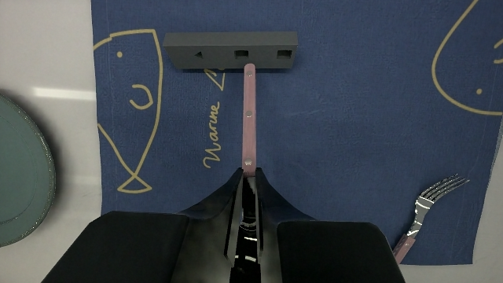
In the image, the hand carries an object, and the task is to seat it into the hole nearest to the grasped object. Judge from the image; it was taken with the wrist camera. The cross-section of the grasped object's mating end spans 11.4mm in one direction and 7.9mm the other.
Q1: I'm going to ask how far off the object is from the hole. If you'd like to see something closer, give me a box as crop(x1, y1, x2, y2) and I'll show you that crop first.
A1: crop(200, 0, 300, 100)
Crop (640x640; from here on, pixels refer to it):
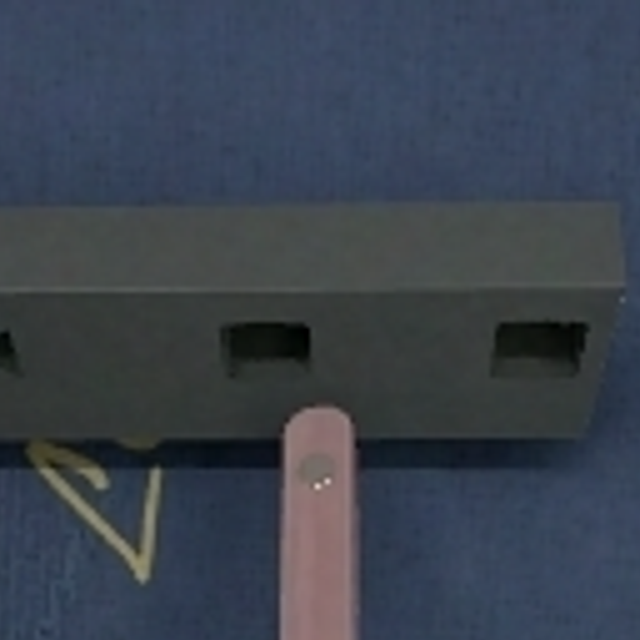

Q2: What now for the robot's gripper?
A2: Roll the object 6 degrees clockwise, as seen from its back end. Shift the object 9.7 mm to the left. Then push it straight in.

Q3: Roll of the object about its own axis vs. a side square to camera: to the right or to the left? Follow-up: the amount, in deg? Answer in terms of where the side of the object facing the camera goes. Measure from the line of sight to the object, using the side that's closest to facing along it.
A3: Left, 8 degrees

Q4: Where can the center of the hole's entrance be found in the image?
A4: (266, 353)

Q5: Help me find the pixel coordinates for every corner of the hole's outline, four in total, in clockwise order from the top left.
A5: (217, 323), (309, 322), (312, 381), (226, 381)

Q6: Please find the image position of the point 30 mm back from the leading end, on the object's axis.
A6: (319, 575)

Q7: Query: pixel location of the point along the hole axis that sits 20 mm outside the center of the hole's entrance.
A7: (262, 445)

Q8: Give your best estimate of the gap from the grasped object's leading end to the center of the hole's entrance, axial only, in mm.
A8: 14.3 mm

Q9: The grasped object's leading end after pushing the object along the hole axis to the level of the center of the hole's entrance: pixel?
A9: (322, 355)
